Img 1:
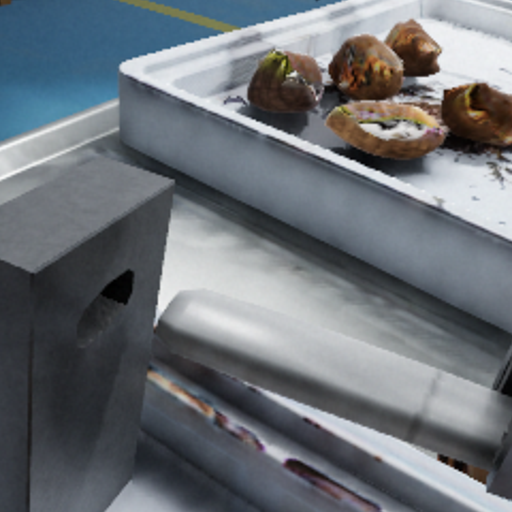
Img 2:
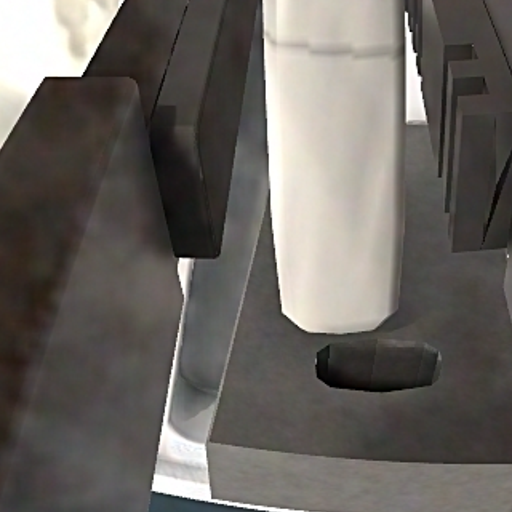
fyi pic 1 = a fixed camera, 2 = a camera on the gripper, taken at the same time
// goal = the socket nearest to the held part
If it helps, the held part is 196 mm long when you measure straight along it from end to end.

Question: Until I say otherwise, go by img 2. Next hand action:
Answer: Swing the held part's back end 3.9° right, pivoting on its leading end. Shift the held part 7.8 mm right. Then push it straight in.
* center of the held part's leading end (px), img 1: [164, 310]
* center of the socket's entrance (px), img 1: [106, 307]
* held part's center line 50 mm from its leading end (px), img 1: [385, 392]
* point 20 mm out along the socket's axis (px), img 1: [186, 341]
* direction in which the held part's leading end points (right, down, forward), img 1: [-0.90, -0.33, 0.29]
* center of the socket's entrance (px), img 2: [379, 364]
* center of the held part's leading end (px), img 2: [340, 324]
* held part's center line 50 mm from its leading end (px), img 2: [338, 83]
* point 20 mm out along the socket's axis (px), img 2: [391, 293]
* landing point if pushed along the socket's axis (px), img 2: [336, 360]
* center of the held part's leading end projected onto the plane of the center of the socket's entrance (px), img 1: [124, 293]

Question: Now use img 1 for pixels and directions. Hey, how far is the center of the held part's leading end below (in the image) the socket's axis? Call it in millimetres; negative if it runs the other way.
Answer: -4.6

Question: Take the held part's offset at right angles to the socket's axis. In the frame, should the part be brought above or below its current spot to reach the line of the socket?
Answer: Below

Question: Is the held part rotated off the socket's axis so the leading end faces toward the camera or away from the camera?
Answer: toward

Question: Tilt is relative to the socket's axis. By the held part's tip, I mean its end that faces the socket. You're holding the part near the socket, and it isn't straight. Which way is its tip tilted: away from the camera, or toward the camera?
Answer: toward
